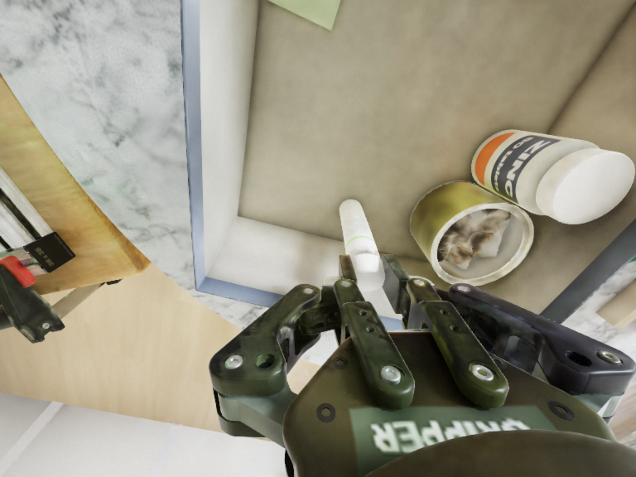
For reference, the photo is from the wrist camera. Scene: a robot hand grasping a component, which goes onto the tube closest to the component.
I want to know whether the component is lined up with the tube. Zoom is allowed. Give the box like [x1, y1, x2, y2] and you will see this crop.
[320, 210, 420, 310]
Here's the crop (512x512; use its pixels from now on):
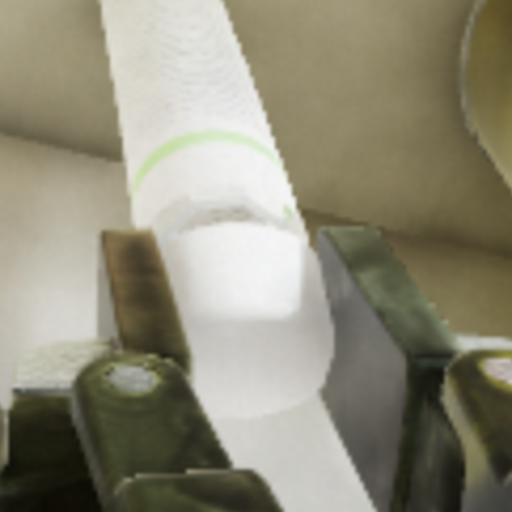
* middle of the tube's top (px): (223, 254)
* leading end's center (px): (228, 282)
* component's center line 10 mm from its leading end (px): (238, 343)
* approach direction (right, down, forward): [0.01, -0.48, 0.87]
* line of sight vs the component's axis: 51°
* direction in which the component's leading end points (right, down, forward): [0.01, -0.70, 0.72]
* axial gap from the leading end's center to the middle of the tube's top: 10.6 mm
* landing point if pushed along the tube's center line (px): (217, 238)
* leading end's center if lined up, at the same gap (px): (235, 298)

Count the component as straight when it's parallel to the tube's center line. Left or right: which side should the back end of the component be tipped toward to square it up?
Right

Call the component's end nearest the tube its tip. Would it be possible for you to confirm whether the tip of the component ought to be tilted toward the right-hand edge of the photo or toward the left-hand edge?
It ought to be tilted toward the left-hand edge.

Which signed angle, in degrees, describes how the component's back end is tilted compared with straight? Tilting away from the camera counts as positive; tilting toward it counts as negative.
+14°

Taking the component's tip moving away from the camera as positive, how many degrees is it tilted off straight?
-14°

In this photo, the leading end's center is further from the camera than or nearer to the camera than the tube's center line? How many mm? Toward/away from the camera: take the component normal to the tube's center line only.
nearer, 2.8 mm
